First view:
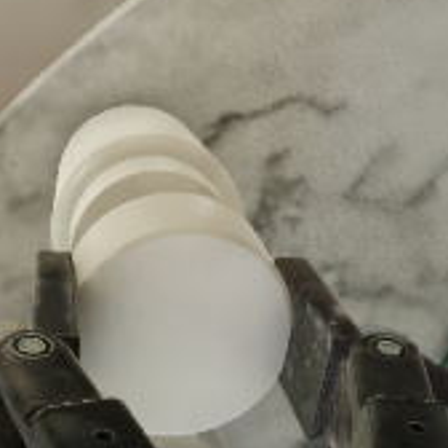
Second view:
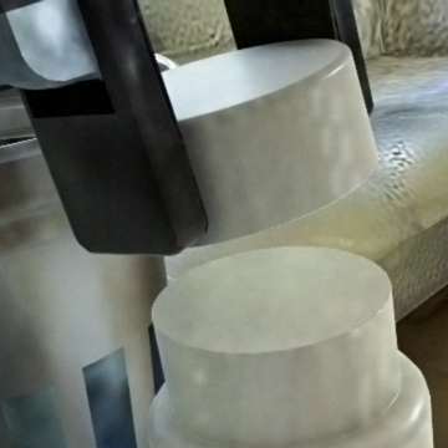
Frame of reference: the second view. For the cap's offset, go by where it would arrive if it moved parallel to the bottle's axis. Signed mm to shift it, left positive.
-2.5 mm
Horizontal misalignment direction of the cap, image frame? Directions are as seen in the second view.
left
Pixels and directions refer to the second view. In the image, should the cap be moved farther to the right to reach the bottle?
Yes
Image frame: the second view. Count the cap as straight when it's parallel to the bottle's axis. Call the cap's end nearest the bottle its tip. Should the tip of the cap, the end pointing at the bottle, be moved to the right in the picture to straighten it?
No
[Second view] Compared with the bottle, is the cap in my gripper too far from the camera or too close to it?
It's too far from the camera.
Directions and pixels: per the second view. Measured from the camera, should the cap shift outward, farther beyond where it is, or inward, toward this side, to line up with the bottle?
Inward
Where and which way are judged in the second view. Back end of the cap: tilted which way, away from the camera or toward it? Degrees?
Away from the camera, 2°
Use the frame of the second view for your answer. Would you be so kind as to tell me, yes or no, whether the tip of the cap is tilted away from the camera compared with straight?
No
